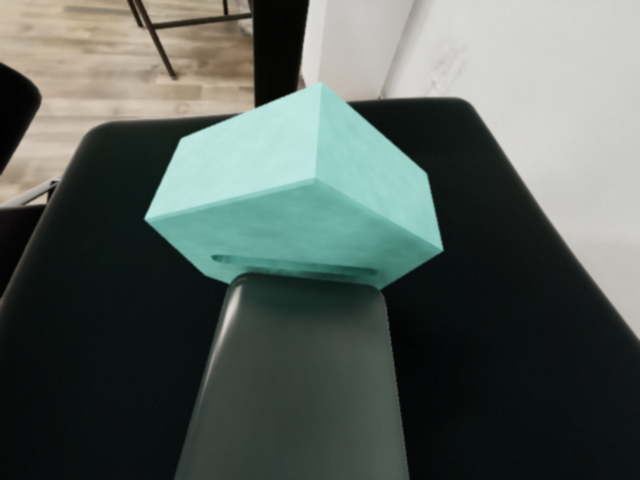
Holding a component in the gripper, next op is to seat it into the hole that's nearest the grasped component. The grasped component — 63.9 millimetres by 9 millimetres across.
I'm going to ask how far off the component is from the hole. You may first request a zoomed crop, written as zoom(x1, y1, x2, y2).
zoom(120, 130, 470, 480)
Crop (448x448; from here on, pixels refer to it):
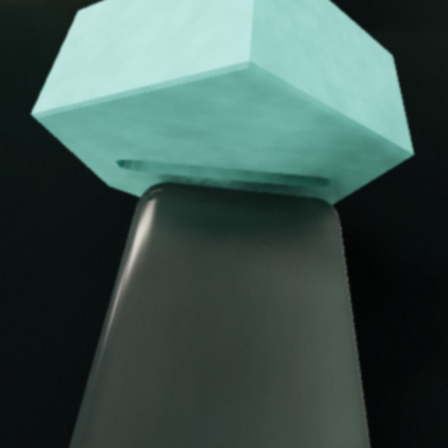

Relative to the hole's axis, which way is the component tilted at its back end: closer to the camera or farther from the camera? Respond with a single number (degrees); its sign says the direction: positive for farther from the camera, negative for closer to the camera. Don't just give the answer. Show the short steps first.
If it were straight, the component would be seen about 74° from end-on
It's seen about 66° from end-on
Its back end leans 74 - 66 = 8° closer to the camera, so its leading end points farther from the camera
Answer: -8

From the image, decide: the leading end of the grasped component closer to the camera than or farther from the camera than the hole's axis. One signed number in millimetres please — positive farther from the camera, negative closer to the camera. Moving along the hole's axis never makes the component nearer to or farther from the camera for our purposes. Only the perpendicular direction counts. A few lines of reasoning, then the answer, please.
Leading end at (244, 191), hole at (229, 174)
Gap along the axis ≈ 2.0 mm
Pushed straight in, it lands at (244, 185)
Its miss has a component of 10.1 px farther from the camera
Scale that way ≈ 0.98 px/mm
Offset = 10.1 / 0.98 = 10.3 mm
Answer: 10.3
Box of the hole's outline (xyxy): [119, 160, 334, 186]
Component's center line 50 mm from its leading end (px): (231, 388)
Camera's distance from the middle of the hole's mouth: 8.8 cm
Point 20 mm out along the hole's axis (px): (223, 244)
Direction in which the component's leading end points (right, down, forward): [0.03, -0.83, 0.56]
